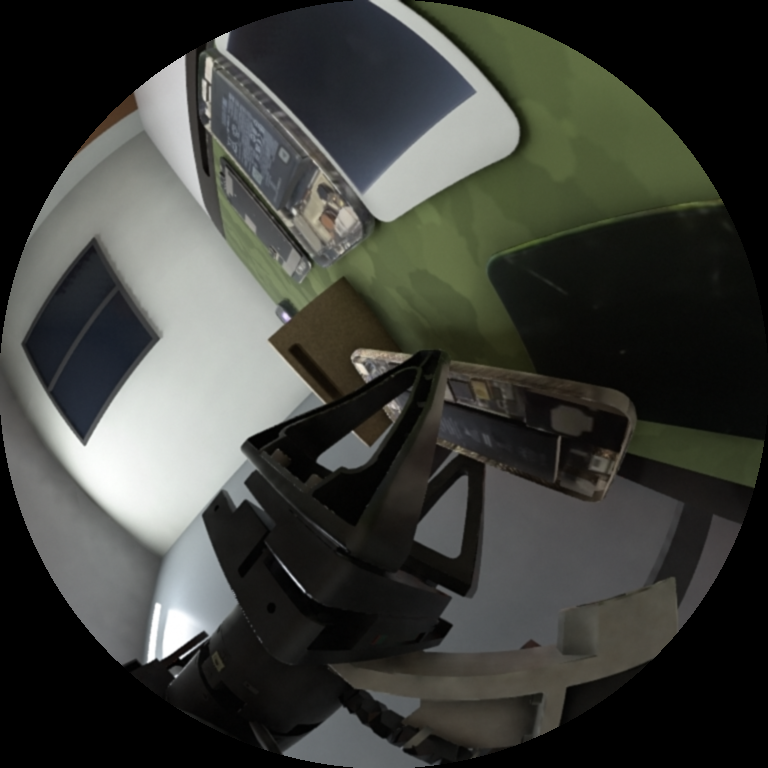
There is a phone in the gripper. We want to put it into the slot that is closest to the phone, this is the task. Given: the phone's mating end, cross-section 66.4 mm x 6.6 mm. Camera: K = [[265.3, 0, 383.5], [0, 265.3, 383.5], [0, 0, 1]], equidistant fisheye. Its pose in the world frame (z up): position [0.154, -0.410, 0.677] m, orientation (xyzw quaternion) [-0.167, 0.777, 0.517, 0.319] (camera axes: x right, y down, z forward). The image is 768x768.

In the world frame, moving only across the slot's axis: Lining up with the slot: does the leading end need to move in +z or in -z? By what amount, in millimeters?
+z, 18.2 mm
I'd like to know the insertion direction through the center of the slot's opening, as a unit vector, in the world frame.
[0.68, 0.73, 0.00]
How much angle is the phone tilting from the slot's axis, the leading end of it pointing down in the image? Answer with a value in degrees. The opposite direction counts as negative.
-1
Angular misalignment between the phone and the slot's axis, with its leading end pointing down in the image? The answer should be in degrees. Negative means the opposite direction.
-1
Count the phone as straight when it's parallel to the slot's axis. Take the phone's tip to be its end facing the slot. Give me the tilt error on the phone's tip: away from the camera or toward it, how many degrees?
Toward the camera, 13°
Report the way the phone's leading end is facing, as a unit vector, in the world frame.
[0.81, 0.58, 0.10]
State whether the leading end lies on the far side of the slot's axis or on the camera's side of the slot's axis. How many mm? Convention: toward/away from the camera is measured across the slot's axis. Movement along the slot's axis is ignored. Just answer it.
far side, 26.6 mm
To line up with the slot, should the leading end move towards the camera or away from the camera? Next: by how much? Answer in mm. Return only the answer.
towards, 26.6 mm
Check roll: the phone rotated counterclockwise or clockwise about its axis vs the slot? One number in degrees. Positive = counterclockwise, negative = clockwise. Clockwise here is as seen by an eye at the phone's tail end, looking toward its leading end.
-3
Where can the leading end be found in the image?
[375, 389]
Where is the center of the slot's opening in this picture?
[327, 384]
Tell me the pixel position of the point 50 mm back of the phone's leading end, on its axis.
[436, 409]
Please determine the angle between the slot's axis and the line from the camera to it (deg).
16°
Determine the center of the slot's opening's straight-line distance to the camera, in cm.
17.2 cm
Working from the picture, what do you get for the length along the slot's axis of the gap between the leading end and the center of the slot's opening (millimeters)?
15.5 mm
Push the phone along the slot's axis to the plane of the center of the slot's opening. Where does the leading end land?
[366, 387]
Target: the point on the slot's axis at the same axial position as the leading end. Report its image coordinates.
[334, 387]
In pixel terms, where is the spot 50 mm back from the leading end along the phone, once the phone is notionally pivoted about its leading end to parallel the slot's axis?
[421, 402]
